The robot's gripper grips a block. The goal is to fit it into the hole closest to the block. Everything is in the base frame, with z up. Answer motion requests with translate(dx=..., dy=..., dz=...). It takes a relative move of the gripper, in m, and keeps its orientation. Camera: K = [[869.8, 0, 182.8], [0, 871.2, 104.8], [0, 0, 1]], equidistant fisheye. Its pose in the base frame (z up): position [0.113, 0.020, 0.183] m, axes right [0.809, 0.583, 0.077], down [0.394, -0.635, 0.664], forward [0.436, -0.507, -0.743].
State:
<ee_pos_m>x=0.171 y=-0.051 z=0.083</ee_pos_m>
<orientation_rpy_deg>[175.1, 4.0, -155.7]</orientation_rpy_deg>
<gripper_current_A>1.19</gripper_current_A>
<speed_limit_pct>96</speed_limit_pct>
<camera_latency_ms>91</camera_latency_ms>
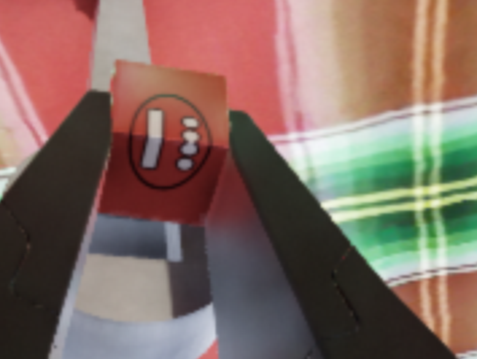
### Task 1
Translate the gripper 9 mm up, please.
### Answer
translate(dx=0.000, dy=0.000, dz=0.009)
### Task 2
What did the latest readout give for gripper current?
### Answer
1.19 A
